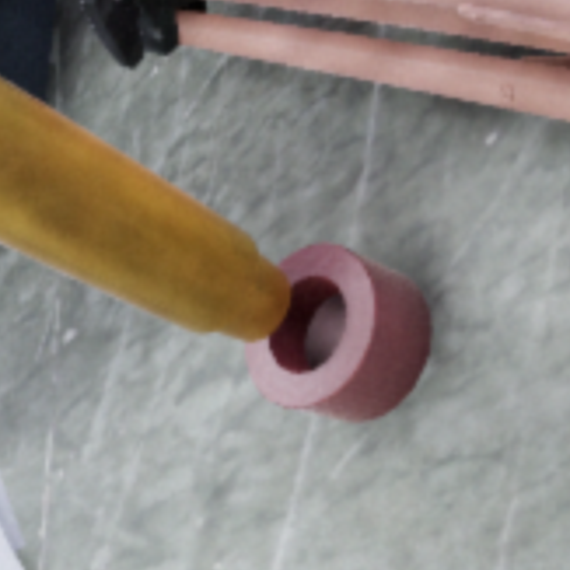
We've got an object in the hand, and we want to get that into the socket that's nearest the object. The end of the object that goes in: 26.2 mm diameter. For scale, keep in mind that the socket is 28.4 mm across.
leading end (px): [259, 304]
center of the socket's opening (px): [306, 324]
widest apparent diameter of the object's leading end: 83 px
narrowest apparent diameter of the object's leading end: 58 px
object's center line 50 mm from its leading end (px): [144, 241]
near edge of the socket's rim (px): [342, 336]
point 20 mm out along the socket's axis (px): [264, 309]
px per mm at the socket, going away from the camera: 2.6
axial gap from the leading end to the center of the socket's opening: 11.3 mm
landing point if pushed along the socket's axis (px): [282, 312]
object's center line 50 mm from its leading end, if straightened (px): [137, 260]
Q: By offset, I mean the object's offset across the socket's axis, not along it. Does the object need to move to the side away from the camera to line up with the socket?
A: No
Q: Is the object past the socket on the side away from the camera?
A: Yes
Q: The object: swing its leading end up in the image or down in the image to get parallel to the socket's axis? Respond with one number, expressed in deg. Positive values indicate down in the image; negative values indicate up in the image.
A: -5.8
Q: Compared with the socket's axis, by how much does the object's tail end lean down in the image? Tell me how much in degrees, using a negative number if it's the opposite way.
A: -5.8
